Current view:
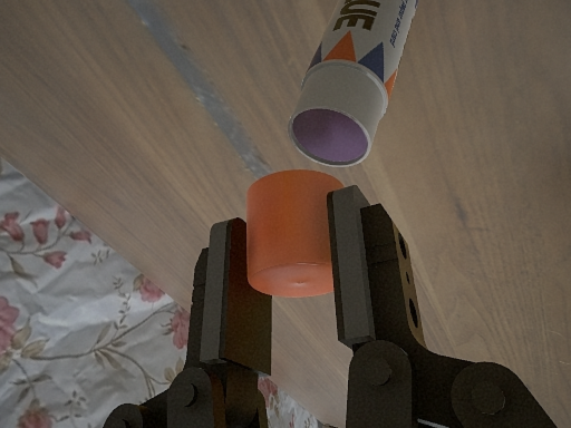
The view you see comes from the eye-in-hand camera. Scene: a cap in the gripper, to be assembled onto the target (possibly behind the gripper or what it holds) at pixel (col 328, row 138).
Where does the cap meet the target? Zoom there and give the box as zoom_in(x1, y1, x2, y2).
zoom_in(190, 30, 510, 350)
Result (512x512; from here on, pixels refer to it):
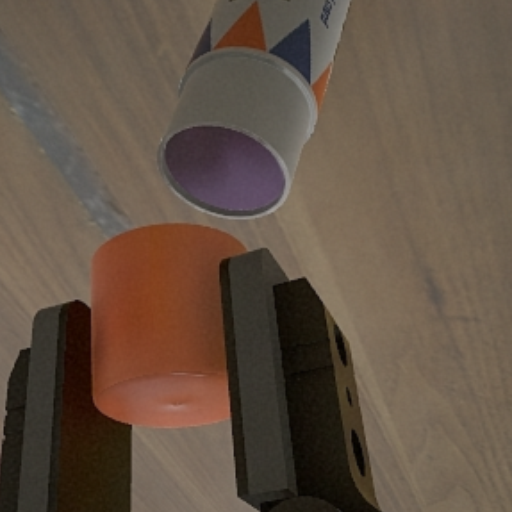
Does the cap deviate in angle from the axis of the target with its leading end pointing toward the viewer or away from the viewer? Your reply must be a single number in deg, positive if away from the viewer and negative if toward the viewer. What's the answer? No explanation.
-2
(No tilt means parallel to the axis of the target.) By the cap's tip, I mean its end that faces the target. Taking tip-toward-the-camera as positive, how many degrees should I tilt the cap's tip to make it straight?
-2 degrees
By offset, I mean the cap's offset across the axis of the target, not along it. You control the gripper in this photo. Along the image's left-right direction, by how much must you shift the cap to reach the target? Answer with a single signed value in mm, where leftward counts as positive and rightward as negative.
-2.9 mm
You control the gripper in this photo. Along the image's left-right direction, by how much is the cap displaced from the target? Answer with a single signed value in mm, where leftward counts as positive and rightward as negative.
+2.9 mm
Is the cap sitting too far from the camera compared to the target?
Yes
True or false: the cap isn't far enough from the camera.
False
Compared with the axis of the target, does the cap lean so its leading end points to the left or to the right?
Left
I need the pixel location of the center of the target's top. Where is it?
(221, 174)
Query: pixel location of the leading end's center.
(169, 265)
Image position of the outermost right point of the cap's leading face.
(246, 269)
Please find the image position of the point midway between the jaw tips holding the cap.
(171, 339)
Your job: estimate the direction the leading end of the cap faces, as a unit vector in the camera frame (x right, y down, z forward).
[-0.03, -0.89, 0.46]
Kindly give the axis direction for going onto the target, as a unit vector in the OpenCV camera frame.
[0.31, -0.80, 0.51]
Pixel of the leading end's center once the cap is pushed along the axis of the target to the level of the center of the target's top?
(202, 181)
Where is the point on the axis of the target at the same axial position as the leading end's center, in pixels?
(190, 260)
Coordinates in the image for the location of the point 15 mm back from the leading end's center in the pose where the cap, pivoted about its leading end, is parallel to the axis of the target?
(141, 338)
